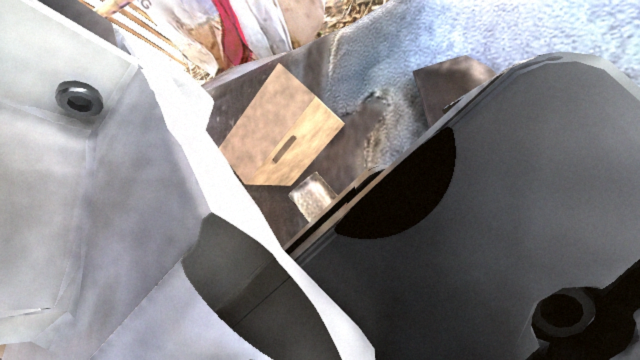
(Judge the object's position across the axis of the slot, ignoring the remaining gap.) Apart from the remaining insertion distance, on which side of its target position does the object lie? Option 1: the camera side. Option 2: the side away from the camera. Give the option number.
2
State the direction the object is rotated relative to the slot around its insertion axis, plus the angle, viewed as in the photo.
clockwise, 20°
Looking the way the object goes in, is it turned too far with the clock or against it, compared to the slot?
With it
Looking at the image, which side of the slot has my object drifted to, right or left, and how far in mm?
Left, 4 mm
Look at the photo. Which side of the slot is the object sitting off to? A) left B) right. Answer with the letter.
A
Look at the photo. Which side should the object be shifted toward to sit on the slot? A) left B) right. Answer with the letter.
B
